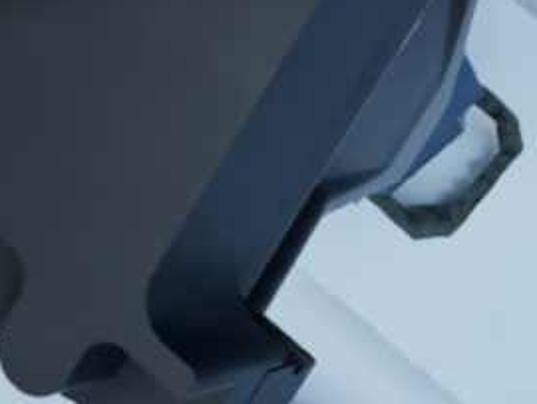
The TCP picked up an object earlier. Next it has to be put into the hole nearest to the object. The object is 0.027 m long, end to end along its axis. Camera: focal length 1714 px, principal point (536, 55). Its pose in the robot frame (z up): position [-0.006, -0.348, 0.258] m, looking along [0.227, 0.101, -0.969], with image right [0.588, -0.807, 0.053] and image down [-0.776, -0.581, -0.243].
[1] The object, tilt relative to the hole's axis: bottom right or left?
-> Right
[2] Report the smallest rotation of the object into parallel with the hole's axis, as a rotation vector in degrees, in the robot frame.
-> [12, 1, 0]
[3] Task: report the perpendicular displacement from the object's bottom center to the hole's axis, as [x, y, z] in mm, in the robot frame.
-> [4.4, -3.2, 0.0]
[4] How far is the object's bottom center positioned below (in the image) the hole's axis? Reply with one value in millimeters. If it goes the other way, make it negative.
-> 1.7
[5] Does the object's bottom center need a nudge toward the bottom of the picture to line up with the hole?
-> No
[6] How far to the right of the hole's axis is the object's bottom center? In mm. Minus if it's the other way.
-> -5.2
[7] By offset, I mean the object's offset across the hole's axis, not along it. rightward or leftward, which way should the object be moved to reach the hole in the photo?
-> rightward
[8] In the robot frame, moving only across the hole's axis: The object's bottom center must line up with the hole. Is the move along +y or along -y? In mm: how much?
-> -y, 3.2 mm
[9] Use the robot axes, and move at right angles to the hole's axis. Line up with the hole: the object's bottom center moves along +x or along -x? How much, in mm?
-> +x, 4.4 mm
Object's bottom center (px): (408, 141)
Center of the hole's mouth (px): (447, 160)
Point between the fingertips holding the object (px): (373, 97)
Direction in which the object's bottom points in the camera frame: [0.13, 0.35, 0.93]
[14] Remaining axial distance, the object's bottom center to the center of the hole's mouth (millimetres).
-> Unclear from nearly end-on: about 13 to 38 mm. A side view would settle it.
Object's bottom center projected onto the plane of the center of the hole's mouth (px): (411, 172)
